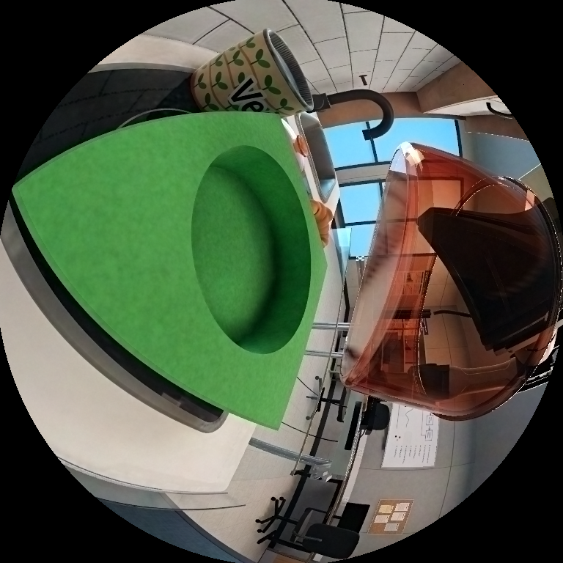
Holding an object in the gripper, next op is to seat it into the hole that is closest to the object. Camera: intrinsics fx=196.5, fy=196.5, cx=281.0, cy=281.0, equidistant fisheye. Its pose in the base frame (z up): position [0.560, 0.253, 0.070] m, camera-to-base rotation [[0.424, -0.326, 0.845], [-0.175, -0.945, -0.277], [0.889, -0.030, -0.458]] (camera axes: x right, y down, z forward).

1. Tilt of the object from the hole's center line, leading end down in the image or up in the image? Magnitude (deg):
18° up

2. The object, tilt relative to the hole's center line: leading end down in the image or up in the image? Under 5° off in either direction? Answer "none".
up

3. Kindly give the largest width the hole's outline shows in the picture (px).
210

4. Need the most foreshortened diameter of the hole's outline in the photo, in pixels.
118

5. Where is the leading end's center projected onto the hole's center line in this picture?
(370, 237)

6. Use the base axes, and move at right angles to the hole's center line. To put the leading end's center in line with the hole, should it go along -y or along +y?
+y

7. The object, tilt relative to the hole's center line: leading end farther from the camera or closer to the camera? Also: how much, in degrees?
5° closer

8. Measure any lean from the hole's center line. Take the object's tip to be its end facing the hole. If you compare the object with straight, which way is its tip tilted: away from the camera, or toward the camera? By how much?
Toward the camera, 5 degrees

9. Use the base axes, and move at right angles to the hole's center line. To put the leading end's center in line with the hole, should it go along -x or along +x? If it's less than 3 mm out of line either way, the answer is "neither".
+x

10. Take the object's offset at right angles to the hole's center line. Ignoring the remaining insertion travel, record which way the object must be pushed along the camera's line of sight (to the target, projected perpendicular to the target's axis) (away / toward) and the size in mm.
Away, 2.2 mm

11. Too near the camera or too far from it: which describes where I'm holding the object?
Too near the camera.

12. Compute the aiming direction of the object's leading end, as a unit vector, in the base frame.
[-0.03, 0.32, -0.95]

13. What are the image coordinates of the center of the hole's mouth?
(277, 246)

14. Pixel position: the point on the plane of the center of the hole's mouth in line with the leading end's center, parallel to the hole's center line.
(276, 268)

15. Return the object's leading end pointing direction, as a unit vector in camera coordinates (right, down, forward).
[-0.91, -0.27, 0.32]

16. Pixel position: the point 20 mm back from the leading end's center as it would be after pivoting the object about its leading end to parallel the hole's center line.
(429, 260)

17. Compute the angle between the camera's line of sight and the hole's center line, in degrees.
62

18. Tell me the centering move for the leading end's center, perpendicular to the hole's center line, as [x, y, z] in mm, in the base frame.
[3.7, 8.2, 0.0]

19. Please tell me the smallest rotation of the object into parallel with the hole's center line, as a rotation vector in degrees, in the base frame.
[-19, -2, 0]

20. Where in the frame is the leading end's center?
(372, 263)

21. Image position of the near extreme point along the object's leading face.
(393, 288)
